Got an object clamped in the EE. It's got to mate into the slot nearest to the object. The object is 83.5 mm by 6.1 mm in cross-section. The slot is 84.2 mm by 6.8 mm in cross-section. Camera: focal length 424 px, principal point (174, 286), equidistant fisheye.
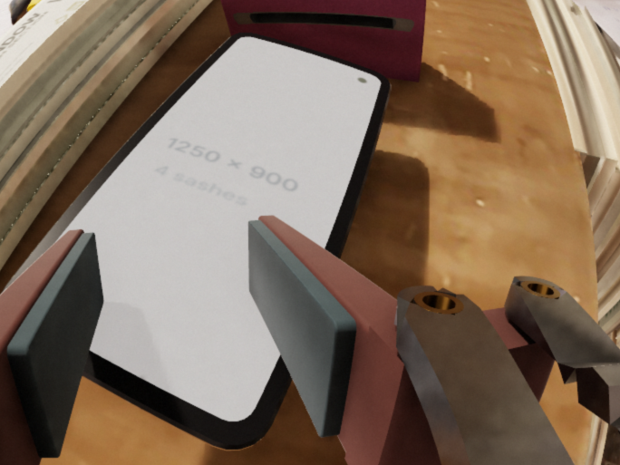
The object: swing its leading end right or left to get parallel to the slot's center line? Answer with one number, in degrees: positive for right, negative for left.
-9

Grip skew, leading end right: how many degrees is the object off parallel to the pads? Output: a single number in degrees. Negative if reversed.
32

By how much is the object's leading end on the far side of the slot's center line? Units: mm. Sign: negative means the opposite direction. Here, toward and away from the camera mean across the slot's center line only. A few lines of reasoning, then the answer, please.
Leading end at (313, 54), slot at (321, 18)
Gap along the axis ≈ 37.7 mm
Pushed straight in, it lands at (321, 18)
Its miss has a component of 0.1 px away from the camera
Scale that way ≈ 1.42 px/mm
Offset = 0.1 / 1.42 = 0.1 mm
Final answer: 0.1

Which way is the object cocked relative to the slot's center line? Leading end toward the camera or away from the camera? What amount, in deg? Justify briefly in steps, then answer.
If it were straight, the object would be seen about 36° from end-on
It's seen about 28° from end-on
Its back end leans 36 - 28 = 8° toward the camera, so its leading end points away from the camera
Final answer: away, 8°

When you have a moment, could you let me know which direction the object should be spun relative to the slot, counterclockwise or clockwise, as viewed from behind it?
Counterclockwise
